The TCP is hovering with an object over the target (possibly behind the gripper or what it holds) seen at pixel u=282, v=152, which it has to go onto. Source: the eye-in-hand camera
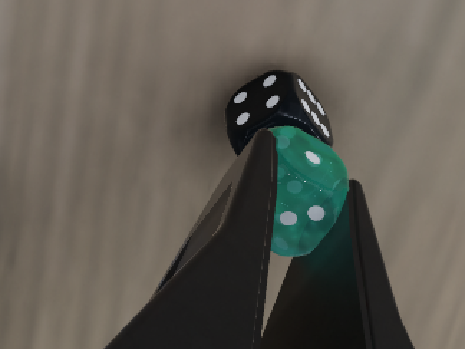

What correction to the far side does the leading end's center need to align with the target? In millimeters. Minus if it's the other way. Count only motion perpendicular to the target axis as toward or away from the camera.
+5
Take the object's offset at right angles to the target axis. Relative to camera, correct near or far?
Far
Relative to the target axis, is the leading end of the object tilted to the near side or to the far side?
far side
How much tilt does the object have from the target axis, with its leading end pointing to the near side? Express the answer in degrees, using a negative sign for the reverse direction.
-5
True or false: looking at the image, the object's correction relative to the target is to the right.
False
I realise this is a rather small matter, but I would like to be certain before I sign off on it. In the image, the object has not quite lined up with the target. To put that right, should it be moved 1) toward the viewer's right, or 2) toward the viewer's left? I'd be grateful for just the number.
2
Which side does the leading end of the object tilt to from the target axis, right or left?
right
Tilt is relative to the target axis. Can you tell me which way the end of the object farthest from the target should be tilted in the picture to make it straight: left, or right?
Right
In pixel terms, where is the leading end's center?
[288, 164]
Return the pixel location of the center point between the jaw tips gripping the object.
[294, 184]
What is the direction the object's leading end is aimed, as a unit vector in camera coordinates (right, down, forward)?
[0.07, -0.34, 0.94]
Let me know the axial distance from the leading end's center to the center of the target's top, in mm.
9
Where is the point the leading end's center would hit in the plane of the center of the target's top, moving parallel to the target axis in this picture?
[282, 128]
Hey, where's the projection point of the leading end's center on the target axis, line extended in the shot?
[288, 190]
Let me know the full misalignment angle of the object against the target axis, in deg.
7
